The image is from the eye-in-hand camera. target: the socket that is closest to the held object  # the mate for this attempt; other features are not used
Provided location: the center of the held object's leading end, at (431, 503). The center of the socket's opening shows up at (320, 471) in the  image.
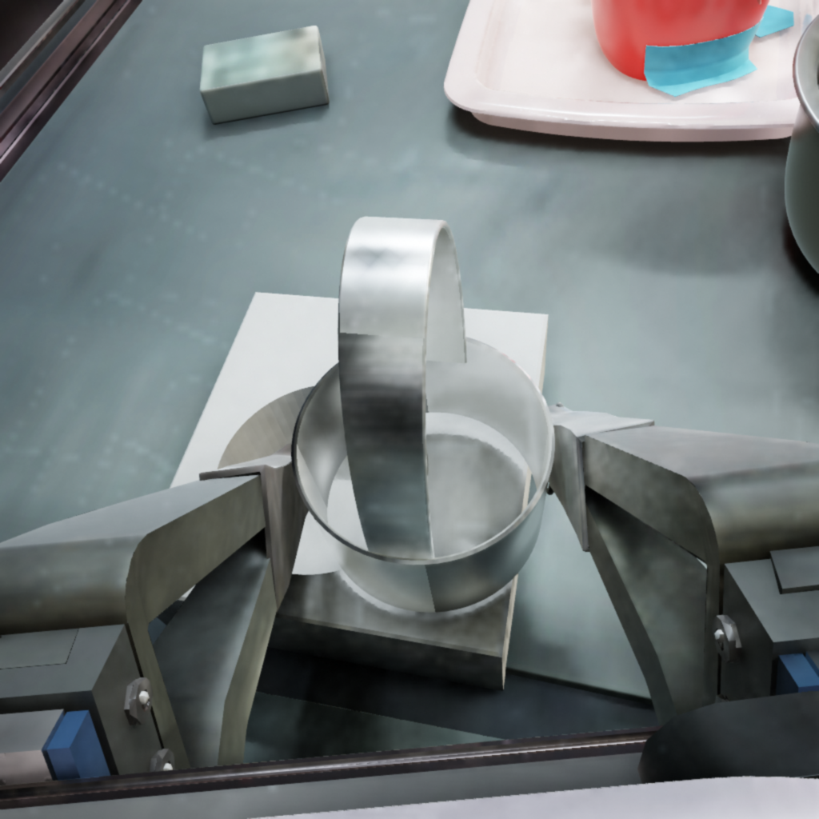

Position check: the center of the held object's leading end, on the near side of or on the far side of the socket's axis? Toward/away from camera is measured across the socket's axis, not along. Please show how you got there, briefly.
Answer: Leading end at (431, 503), socket at (320, 471)
Gap along the axis ≈ 3.5 mm
Pushed straight in, it lands at (433, 510)
Its miss has a component of 72.2 px to the near side
Scale that way ≈ 3.64 px/mm
Offset = 72.2 / 3.64 = 19.8 mm
Answer: Near side
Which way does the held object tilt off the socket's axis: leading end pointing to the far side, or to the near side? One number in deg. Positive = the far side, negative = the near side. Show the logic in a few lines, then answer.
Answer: Leading end at (431, 503)
50 mm back along its center line: (412, 384)
If it were straight, that would be at (405, 369)
The difference has a component of 15.9 px to the near side
At about 4.66 px/mm, that's 15.9 / 4.66 = 3.4 mm
Its top leans asin(3.4 / 50) = 4° that way, so its leading end points to the far side
Answer: 4
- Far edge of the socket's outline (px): (297, 389)
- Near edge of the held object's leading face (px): (469, 605)
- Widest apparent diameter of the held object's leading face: 219 px
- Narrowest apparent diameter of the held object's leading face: 201 px
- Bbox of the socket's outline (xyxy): [214, 384, 427, 573]
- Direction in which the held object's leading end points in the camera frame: [0.09, 0.51, 0.85]
